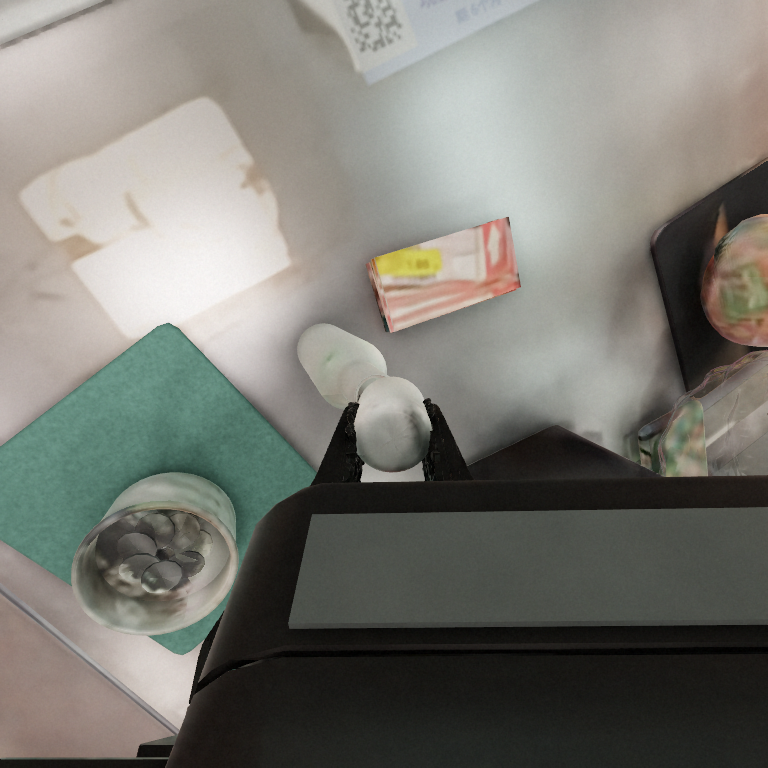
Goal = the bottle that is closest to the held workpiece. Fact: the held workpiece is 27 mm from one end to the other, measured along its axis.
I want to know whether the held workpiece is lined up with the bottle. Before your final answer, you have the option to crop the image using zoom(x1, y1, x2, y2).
zoom(320, 290, 480, 450)
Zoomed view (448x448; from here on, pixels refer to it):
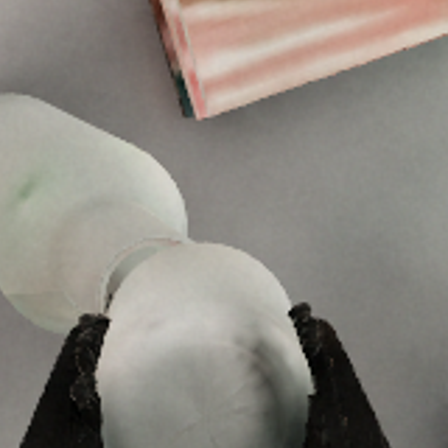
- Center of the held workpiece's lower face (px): (200, 334)
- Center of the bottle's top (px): (155, 296)
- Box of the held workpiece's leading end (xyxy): [106, 242, 294, 422]
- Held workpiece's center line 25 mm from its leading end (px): (202, 410)
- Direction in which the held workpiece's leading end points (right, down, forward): [0.01, -0.26, 0.97]
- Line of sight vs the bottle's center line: 22 degrees
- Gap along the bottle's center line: 20.0 mm
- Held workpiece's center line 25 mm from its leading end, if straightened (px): (277, 401)
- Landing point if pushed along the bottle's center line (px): (155, 294)
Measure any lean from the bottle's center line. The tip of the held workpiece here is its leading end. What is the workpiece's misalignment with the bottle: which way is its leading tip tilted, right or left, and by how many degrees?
Right, 18 degrees
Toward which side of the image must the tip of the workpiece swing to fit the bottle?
Left
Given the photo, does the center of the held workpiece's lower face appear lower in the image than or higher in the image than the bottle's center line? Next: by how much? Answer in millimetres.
Higher, 0.4 mm
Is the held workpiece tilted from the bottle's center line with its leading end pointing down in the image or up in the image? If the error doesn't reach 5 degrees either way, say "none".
none
